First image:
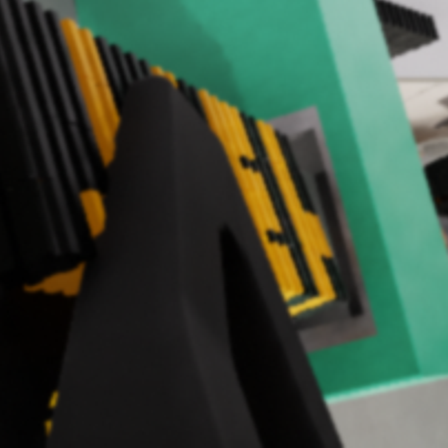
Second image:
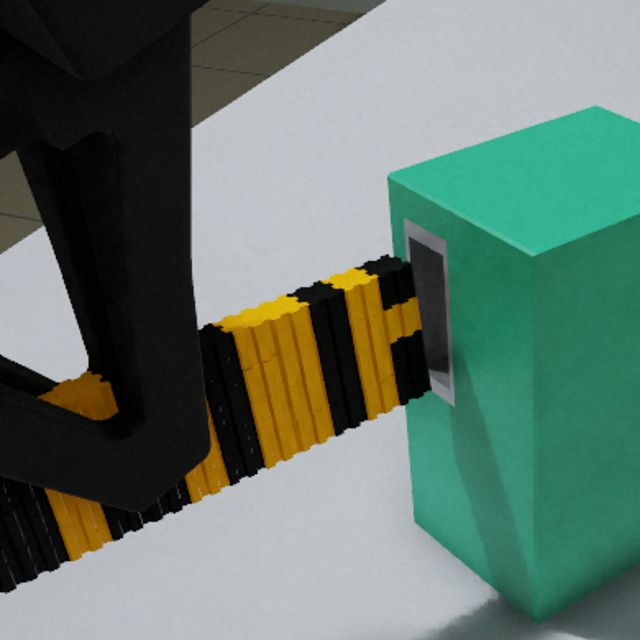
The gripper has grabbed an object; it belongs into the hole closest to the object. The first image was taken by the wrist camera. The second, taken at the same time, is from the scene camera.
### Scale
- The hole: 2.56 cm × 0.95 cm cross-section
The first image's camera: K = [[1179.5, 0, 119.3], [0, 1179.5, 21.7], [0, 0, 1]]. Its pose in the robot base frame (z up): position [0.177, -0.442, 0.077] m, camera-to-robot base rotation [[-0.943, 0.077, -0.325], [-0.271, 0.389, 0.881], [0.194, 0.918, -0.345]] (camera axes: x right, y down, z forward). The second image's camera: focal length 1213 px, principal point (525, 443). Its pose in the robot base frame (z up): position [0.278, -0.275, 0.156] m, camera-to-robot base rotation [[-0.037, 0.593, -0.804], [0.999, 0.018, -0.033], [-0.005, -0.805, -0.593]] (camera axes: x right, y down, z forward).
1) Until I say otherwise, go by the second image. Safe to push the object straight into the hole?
No. Roll the object 7° clockwise, as seen from its rear end. Then guide it straight in.

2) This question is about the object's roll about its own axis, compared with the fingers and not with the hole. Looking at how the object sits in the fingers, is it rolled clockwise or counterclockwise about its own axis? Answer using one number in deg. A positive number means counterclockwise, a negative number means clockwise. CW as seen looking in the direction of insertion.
7
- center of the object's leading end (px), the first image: (296, 225)
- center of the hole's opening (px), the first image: (305, 227)
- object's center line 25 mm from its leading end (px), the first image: (228, 202)
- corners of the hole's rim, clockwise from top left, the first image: (250, 147), (314, 127), (364, 315), (296, 331)
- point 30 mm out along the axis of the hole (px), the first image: (227, 205)
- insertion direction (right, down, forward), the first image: [0.43, 0.24, 0.87]
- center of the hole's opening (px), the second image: (429, 314)
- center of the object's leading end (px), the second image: (411, 322)
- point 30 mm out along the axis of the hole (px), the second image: (272, 378)
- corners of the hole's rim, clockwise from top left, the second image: (408, 235), (443, 255), (450, 390), (417, 367)
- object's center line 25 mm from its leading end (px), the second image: (280, 379)
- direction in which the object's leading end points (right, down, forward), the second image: [0.76, -0.40, 0.51]
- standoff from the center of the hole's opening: 4 mm
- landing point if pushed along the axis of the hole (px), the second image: (430, 315)
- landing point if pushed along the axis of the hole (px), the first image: (304, 227)
